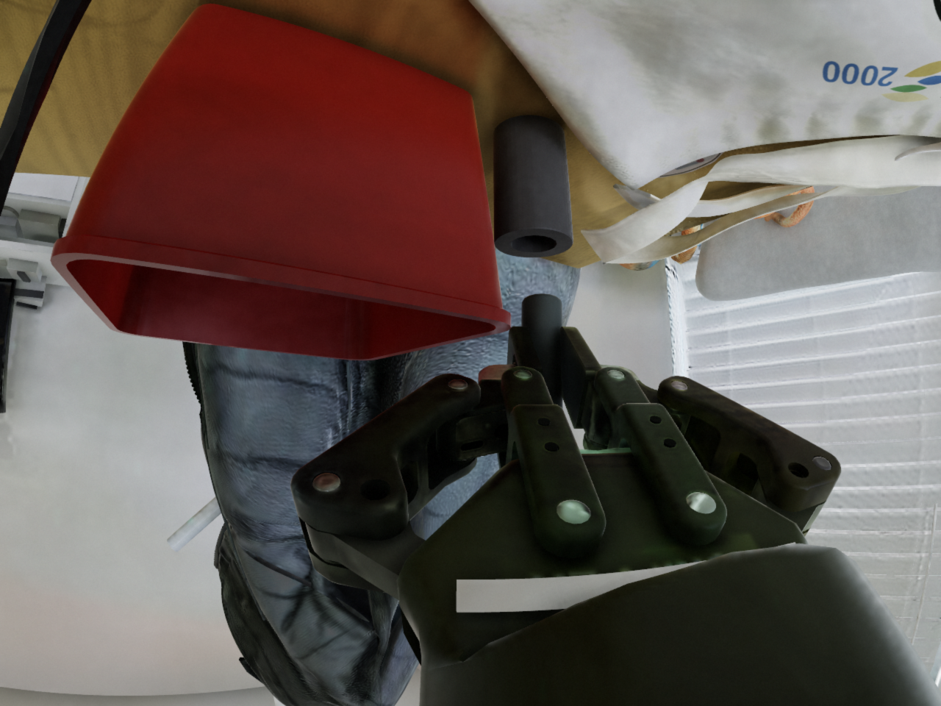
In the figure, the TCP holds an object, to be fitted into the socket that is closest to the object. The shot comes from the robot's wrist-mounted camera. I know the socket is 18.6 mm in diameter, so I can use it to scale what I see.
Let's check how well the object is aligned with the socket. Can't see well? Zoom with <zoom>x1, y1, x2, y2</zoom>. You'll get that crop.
<zoom>440, 190, 650, 400</zoom>
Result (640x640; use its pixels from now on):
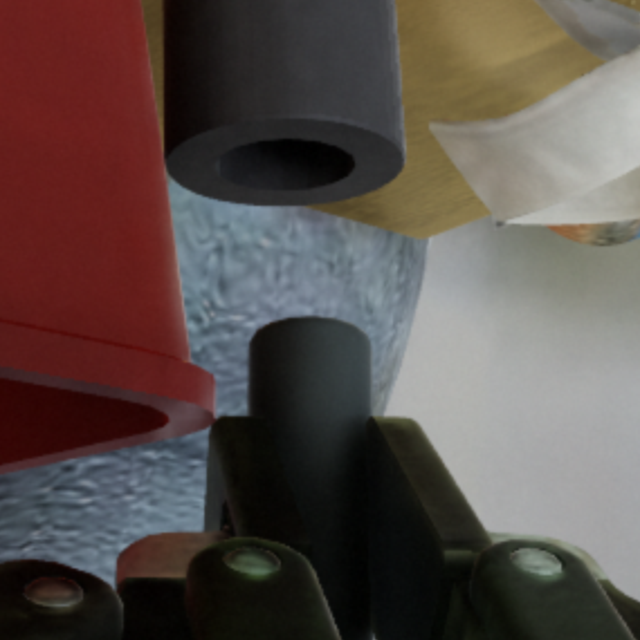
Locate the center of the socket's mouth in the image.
(285, 166)
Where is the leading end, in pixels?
(310, 334)
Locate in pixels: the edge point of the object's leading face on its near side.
(310, 311)
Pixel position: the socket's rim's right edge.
(355, 164)
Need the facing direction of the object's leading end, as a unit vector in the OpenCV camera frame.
[0.04, -0.97, 0.24]
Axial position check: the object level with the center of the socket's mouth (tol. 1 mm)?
no
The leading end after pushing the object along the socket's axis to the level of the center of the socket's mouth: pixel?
(304, 165)
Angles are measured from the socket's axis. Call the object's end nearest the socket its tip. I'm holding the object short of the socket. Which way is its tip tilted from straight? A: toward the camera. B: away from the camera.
B
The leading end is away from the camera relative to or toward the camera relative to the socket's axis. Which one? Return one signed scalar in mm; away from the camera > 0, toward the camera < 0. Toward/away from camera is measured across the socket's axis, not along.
0.0
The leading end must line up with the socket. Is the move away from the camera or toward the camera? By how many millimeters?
0.0 mm
